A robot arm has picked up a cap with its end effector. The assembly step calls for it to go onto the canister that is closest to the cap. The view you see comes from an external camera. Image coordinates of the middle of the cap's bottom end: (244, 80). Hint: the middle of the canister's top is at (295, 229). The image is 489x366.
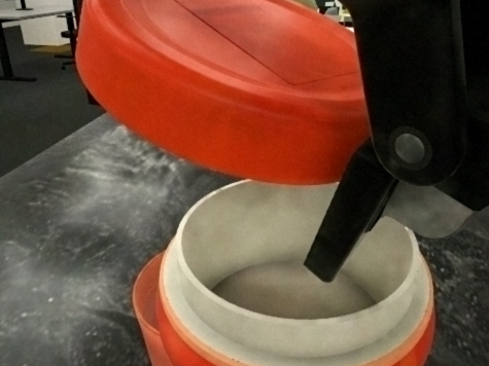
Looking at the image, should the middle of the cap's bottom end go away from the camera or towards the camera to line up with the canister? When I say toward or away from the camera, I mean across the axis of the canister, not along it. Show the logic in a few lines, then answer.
Lower end at (244, 80), canister at (295, 229)
Gap along the axis ≈ 40.4 mm
Pushed straight on, it lands at (245, 220)
Its miss has a component of 8.5 px away from the camera
Scale that way ≈ 2.12 px/mm
Offset = 8.5 / 2.12 = 4.0 mm
Answer: towards
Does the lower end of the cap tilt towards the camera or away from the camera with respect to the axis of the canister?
away
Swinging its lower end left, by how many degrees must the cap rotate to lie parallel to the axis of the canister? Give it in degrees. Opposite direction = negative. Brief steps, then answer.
Lower end at (244, 80)
10 mm back along its center line: (257, 42)
If it were straight, that would be at (244, 38)
The difference has a component of 13.4 px right
At about 4.3 px/mm, that's 13.4 / 4.3 = 3.1 mm
Its upper end leans asin(3.1 / 10) = 18° that way, so its lower end points left
Answer: -18
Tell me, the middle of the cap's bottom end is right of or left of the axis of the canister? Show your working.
Lower end at (244, 80), canister at (295, 229)
Gap along the axis ≈ 40.4 mm
Pushed straight on, it lands at (245, 220)
Its miss has a component of 49.9 px left
Scale that way ≈ 3.61 px/mm
Offset = 49.9 / 3.61 = 13.8 mm
Answer: left
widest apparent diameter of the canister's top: 244 px
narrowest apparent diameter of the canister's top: 150 px
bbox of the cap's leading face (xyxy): [75, 13, 384, 187]
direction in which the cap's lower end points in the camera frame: [-0.32, 0.79, 0.52]
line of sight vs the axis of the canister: 55°
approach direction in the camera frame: [-0.01, 0.93, 0.38]
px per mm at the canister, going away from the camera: 2.2
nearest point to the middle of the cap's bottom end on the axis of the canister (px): (302, 85)
